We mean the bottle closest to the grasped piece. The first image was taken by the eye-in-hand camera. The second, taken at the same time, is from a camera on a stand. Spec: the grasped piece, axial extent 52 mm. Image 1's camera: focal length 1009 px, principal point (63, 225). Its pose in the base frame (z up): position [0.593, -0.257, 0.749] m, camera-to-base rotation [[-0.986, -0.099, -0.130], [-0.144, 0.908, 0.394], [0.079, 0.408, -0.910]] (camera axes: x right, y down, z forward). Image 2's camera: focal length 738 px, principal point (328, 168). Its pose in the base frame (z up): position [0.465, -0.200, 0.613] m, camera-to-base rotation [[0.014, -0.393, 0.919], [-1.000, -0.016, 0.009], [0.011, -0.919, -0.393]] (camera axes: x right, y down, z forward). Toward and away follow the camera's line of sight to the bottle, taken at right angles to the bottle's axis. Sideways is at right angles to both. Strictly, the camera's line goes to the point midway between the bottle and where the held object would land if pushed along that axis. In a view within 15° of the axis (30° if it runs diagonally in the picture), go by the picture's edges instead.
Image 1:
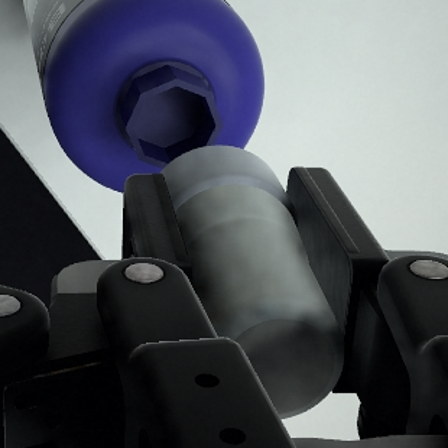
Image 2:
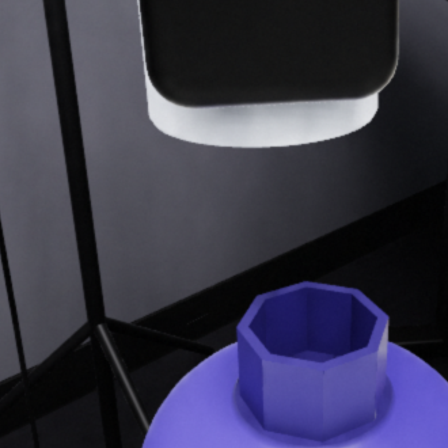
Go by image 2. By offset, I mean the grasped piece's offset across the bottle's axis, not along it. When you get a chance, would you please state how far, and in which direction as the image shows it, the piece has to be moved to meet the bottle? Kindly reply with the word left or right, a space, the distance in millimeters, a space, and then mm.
right 5.7 mm

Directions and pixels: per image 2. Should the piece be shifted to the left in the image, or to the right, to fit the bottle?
It should be shifted to the right.

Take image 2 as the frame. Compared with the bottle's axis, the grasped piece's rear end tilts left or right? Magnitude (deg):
1° left

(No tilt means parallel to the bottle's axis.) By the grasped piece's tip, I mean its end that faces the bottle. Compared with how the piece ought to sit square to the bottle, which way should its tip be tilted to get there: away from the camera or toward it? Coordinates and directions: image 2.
Away from the camera

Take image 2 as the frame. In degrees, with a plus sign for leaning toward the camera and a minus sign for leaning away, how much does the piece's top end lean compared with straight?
-3°

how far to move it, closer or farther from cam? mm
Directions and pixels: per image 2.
farther, 2.3 mm
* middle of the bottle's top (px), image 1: (174, 125)
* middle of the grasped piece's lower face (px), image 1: (213, 209)
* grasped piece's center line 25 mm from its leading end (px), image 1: (239, 275)
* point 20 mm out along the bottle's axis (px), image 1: (194, 160)
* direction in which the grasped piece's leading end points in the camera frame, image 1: [-0.03, -0.42, 0.91]
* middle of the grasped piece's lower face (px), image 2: (264, 111)
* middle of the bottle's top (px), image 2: (314, 321)
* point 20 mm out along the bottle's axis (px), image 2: (315, 181)
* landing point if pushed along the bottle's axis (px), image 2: (270, 333)
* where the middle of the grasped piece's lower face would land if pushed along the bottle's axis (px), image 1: (182, 153)
